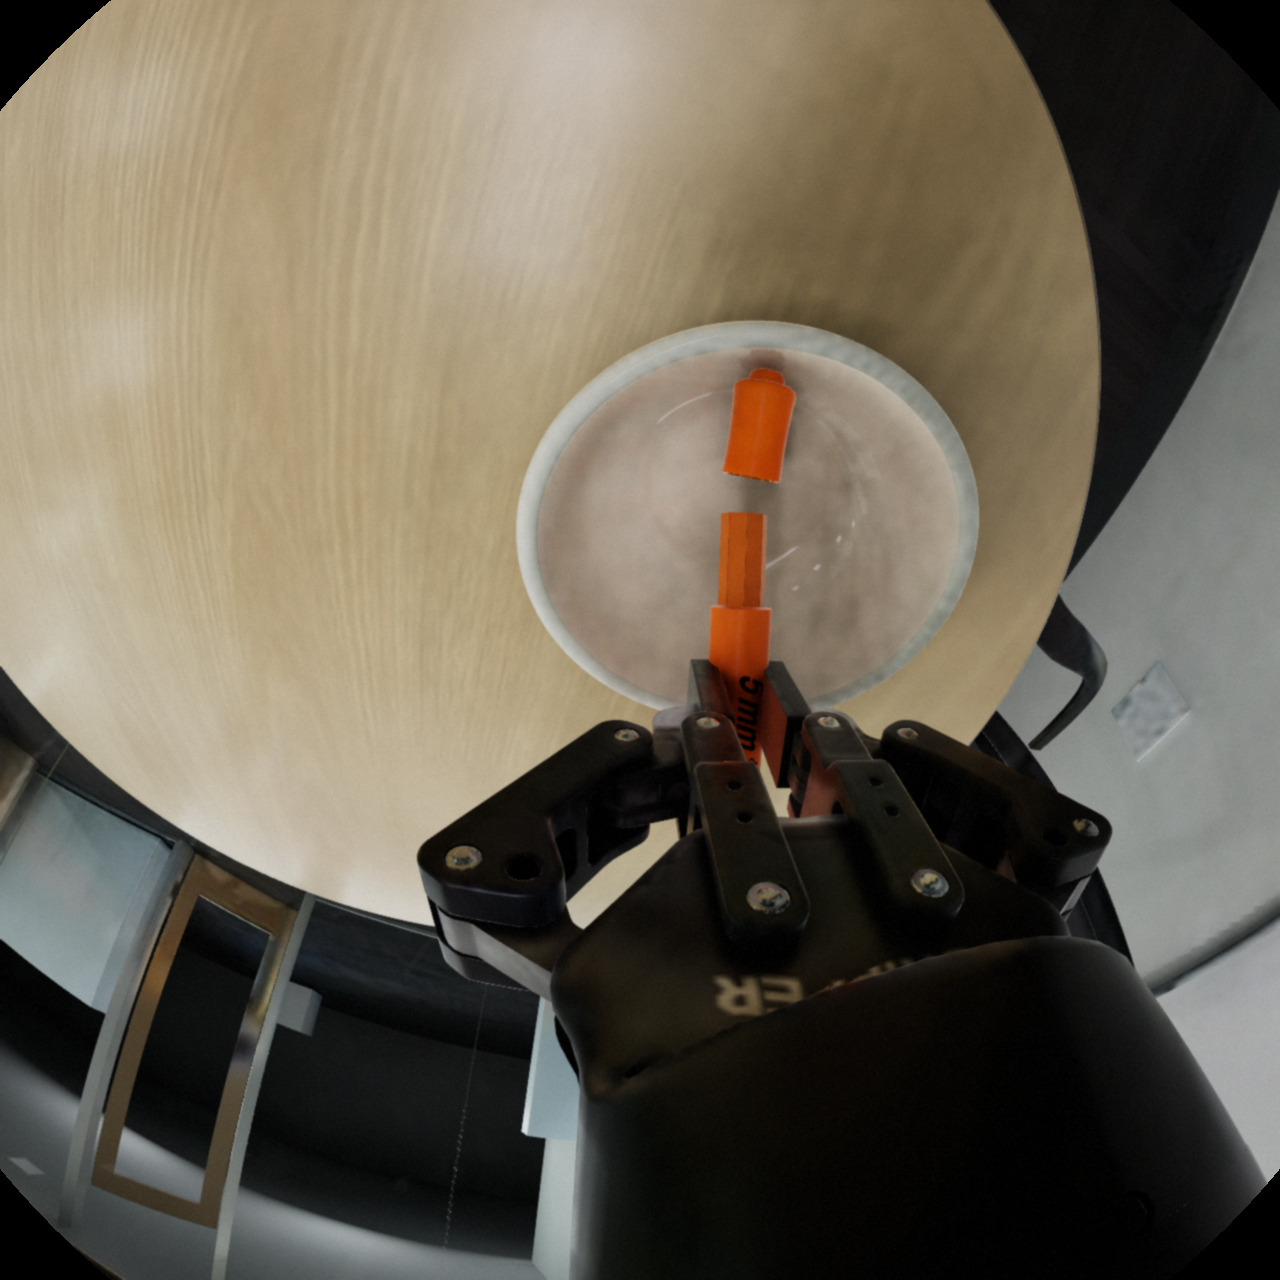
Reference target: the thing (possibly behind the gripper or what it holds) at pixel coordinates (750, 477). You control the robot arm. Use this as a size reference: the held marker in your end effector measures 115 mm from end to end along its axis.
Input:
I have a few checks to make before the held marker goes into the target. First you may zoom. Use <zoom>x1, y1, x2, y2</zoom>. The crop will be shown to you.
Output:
<zoom>670, 430, 900, 660</zoom>
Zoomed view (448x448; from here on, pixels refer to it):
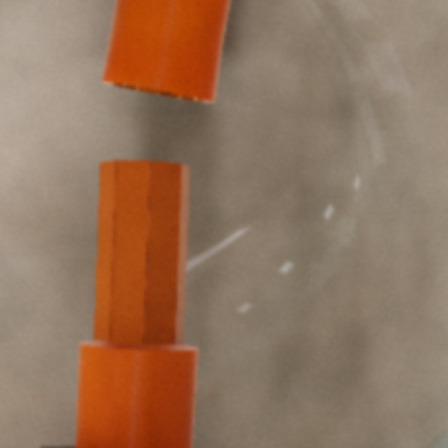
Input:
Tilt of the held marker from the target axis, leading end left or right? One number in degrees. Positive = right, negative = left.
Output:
-9
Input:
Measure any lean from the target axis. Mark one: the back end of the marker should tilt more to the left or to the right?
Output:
left
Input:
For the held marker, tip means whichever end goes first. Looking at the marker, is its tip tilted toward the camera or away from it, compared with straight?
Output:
away
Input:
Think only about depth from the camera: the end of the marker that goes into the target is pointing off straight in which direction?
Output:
Away from the camera
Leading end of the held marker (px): [144, 164]
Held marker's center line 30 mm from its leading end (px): [137, 365]
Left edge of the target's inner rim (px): [109, 83]
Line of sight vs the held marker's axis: 85°
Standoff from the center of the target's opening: 11.2 mm
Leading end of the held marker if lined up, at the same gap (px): [145, 163]
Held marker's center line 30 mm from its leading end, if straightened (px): [108, 358]
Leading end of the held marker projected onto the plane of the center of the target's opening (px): [157, 90]
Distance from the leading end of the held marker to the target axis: 5.2 mm
